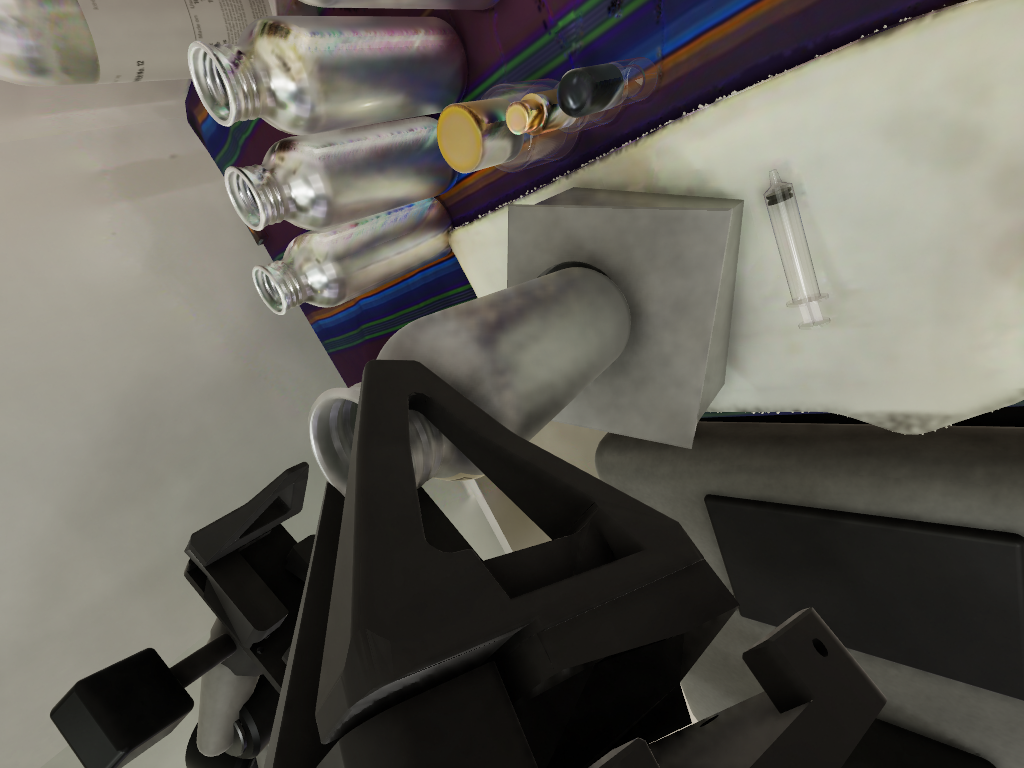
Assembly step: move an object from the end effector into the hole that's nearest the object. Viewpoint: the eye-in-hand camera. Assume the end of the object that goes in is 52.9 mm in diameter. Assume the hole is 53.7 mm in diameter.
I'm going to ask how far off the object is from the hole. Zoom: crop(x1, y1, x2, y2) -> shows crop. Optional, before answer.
crop(320, 150, 700, 530)
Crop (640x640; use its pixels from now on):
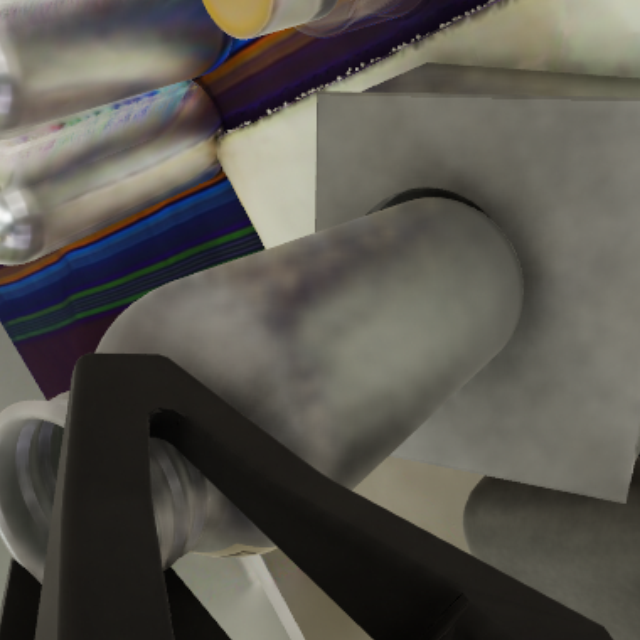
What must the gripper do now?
Swing the object's back end 4° right and 2° toward the top of the picture, pivoting on its leading end. Move the object 0.007 m left and 0.001 m toward the top of the picture. Then guide it straight in.
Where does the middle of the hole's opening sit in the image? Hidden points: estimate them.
(425, 276)
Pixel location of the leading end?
(438, 286)
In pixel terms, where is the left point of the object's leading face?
(359, 277)
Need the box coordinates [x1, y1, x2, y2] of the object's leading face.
[359, 197, 524, 369]
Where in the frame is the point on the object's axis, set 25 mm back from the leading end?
(404, 307)
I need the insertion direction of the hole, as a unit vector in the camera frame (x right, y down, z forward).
[0.41, -0.31, 0.86]
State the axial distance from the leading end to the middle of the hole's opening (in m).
0.009
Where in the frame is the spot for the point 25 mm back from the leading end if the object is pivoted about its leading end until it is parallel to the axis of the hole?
(411, 304)
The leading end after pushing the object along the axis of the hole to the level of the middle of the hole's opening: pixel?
(446, 280)
